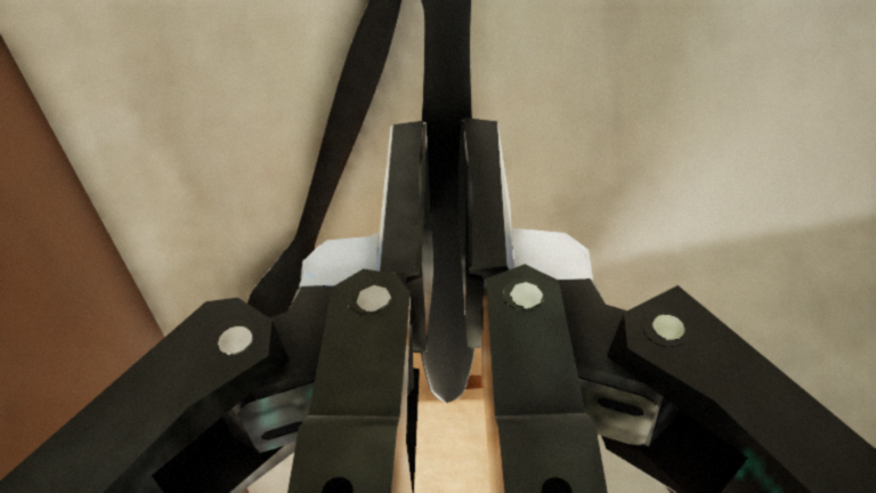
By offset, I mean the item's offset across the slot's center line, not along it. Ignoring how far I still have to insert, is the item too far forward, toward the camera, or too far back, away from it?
It's too far forward.

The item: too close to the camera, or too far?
Too close

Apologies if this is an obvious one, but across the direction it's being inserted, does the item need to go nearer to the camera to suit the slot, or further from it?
further

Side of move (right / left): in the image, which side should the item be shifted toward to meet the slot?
Right

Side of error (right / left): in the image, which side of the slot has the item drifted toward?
Left

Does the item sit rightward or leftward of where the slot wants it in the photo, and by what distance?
Leftward, 4 mm
